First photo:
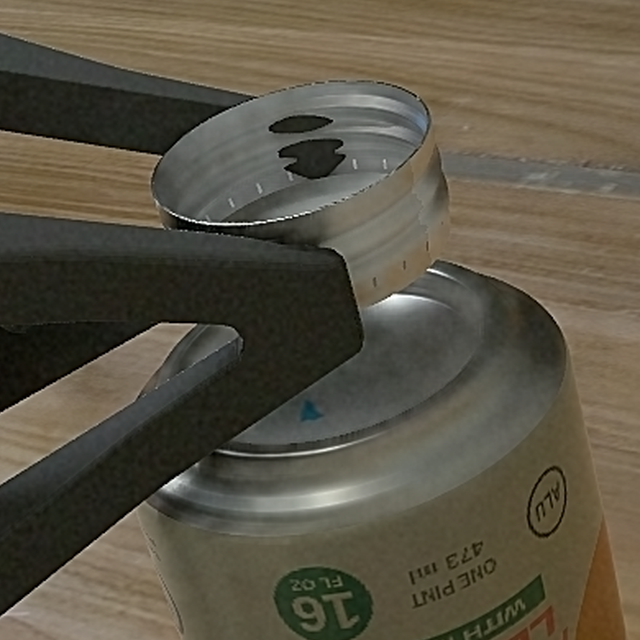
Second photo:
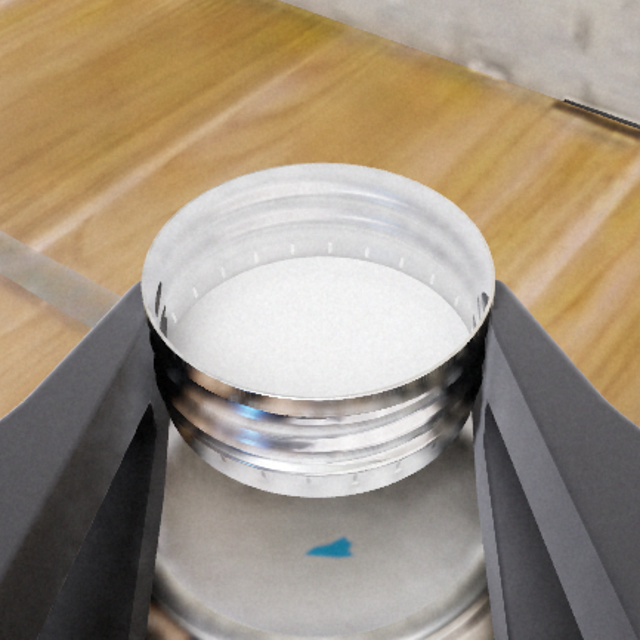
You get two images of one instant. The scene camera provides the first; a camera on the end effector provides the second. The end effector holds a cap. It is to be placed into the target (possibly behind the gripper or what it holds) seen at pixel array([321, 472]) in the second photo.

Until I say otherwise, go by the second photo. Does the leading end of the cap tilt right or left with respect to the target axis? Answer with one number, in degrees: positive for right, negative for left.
-1

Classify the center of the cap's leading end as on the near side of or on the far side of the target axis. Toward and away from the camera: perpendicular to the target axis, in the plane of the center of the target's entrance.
far side

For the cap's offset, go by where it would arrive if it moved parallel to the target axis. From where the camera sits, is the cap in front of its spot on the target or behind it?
behind
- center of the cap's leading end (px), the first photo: [320, 255]
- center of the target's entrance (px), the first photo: [327, 347]
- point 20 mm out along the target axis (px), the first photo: [292, 226]
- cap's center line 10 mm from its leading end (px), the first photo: [302, 193]
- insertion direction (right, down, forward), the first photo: [0.23, 0.84, 0.49]
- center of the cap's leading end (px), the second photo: [320, 374]
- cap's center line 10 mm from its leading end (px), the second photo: [319, 313]
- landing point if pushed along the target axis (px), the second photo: [325, 454]
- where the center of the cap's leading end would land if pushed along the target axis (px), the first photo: [346, 345]
